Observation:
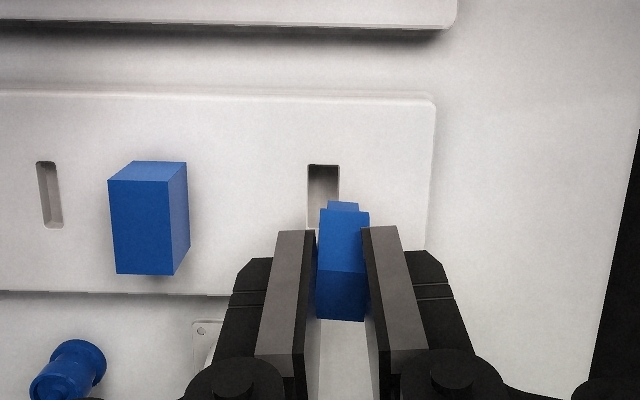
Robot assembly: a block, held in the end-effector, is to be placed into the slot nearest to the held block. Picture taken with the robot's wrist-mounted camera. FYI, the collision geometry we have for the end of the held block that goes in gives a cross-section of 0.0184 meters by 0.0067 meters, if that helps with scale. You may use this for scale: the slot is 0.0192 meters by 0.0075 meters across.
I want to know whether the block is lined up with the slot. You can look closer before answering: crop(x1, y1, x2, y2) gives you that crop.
crop(210, 130, 430, 350)
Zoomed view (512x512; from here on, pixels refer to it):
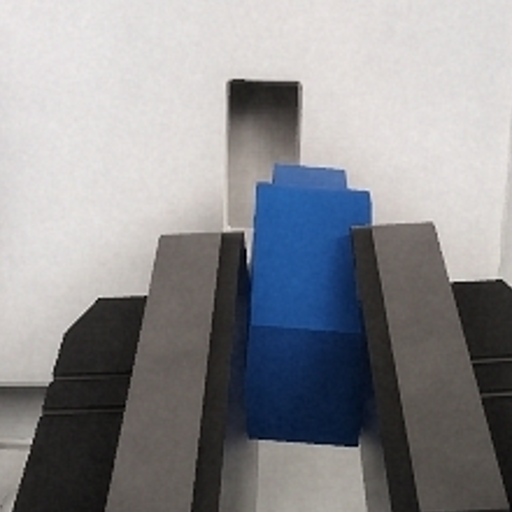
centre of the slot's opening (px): [262, 174]
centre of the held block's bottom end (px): [300, 258]
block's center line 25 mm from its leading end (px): [304, 382]
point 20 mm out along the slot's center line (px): [261, 248]

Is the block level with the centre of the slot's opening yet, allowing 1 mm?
no
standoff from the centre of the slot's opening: 10 mm
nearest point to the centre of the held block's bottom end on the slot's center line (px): [262, 208]
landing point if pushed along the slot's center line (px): [298, 220]

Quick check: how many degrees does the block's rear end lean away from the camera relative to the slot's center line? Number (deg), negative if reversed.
-0.2

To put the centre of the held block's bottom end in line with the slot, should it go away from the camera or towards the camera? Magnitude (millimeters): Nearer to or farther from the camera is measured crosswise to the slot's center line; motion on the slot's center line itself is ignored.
towards, 5 mm

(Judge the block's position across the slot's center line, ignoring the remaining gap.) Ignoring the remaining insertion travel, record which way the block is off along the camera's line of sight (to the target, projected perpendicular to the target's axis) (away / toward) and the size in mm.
Away, 5 mm

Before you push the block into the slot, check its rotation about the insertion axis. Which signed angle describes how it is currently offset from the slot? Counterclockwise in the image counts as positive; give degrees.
-4.5°

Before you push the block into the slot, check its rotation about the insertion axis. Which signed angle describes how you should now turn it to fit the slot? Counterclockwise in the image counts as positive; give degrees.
+4.5°
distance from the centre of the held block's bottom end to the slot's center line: 6 mm
